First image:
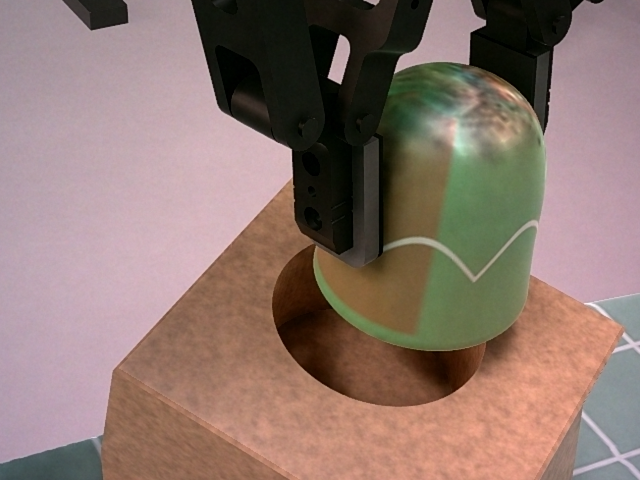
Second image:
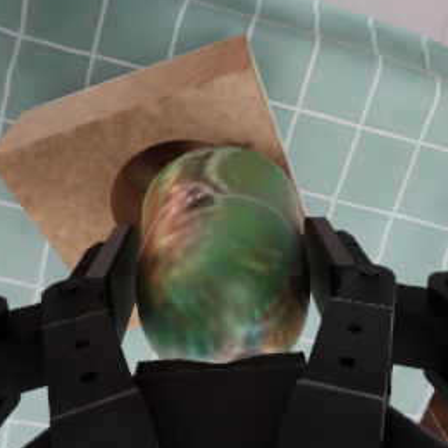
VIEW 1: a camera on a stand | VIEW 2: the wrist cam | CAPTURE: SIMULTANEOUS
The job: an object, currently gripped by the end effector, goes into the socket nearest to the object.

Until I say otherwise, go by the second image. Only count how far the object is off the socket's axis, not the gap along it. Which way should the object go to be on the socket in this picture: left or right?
left
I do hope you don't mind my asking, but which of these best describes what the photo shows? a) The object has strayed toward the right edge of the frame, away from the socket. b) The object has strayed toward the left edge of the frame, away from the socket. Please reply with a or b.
a
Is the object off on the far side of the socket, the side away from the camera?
No
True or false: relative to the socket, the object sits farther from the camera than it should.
False
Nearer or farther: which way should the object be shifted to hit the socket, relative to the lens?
Farther
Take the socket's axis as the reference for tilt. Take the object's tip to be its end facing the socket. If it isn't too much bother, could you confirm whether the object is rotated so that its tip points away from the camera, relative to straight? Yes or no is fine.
Yes
